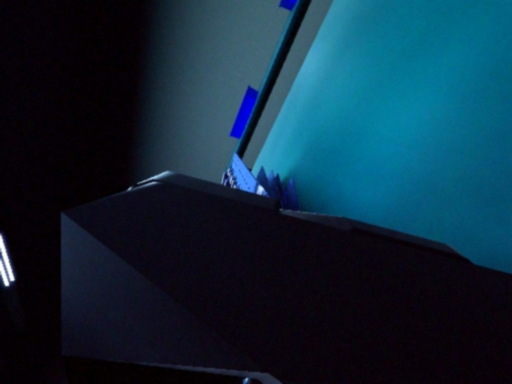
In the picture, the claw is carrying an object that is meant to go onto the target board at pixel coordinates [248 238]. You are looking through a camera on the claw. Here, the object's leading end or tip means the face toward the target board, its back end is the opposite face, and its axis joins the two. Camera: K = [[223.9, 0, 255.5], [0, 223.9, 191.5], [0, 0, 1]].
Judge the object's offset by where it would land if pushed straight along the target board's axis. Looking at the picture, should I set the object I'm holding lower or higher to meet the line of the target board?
lower

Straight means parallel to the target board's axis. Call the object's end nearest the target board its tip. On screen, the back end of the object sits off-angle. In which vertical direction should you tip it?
Up

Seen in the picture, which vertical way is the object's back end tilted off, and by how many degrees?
Down, 10.3°
